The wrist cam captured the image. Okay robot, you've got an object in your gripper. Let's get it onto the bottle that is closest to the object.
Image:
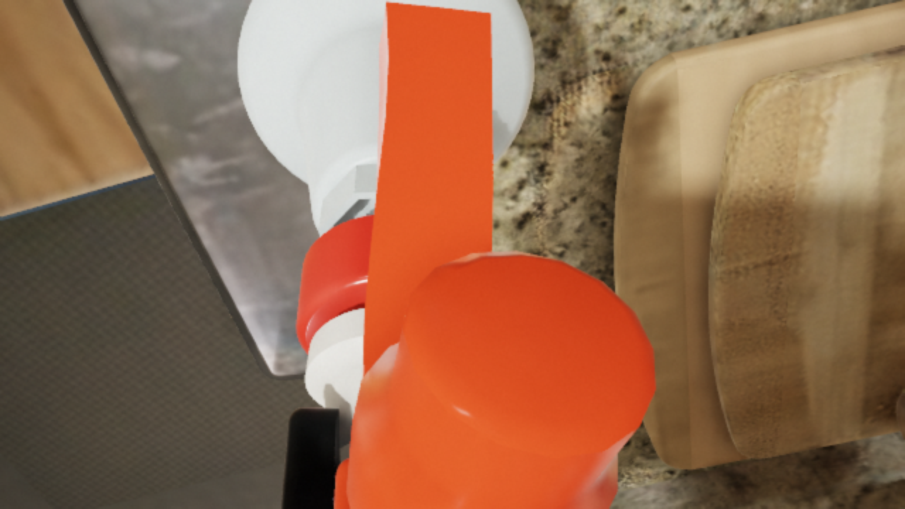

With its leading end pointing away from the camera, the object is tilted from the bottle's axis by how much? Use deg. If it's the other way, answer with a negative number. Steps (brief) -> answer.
If it were straight, the object would be seen about 36° from end-on
It's seen about 48° from end-on
Its rear end leans 48 - 36 = 12° away from the camera, so its leading end points towards the camera
=> -12
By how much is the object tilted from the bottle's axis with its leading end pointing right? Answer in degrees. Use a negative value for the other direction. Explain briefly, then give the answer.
Leading end at [390, 276]
30 mm back along its center line: [390, 414]
If it were straight, that would be at [391, 389]
The difference has a component of 0.6 px left
At about 6.27 px/mm, that's 0.6 / 6.27 = 0.1 mm
Its rear end leans asin(0.1 / 30) = 0° that way
=> 0
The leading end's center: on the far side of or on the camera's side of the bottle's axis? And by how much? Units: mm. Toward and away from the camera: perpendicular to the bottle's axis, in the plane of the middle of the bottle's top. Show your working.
Leading end at [390, 276], bottle at [388, 248]
Gap along the axis ≈ 5.2 mm
Pushed straight on, it lands at [390, 260]
Its miss has a component of 12.0 px away from the camera
Scale that way ≈ 4.23 px/mm
Offset = 12.0 / 4.23 = 2.8 mm
=> Far side, 2.8 mm
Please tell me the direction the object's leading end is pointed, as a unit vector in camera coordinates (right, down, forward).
[-0.06, -0.73, 0.69]
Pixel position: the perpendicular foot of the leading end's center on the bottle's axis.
[388, 264]
